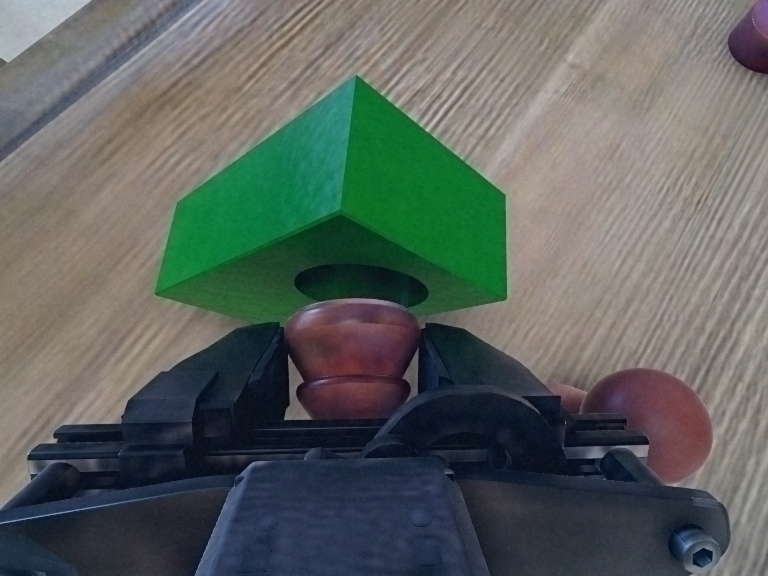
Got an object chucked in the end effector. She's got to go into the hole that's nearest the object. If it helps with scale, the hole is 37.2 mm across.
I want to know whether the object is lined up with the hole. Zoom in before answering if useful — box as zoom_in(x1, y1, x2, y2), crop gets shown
zoom_in(260, 180, 520, 440)
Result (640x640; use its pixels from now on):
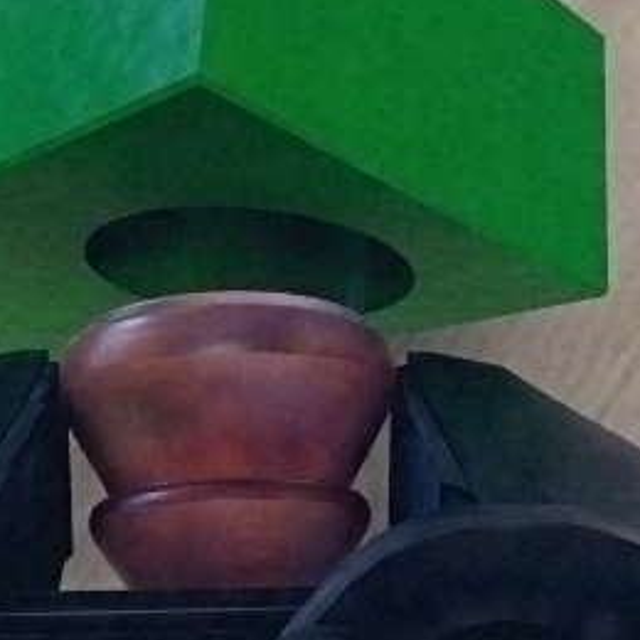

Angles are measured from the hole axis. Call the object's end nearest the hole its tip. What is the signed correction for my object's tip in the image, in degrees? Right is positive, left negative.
6.6°

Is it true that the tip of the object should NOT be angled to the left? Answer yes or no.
yes

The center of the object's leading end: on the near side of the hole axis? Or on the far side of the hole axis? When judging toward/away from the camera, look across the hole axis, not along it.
near side

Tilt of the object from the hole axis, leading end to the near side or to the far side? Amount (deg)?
near side, 0.3 deg
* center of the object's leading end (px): (227, 334)
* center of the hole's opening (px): (249, 271)
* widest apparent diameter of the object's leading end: 286 px
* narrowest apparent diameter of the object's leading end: 79 px
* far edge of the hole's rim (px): (244, 320)
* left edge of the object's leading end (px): (83, 336)
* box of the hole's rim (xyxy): [83, 206, 415, 322]
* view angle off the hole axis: 70.5 deg
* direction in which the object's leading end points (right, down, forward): [-0.04, -0.94, 0.33]
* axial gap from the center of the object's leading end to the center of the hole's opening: 0.0097 m
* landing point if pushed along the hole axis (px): (236, 247)
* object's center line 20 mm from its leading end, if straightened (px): (207, 528)
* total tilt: 6.6 deg
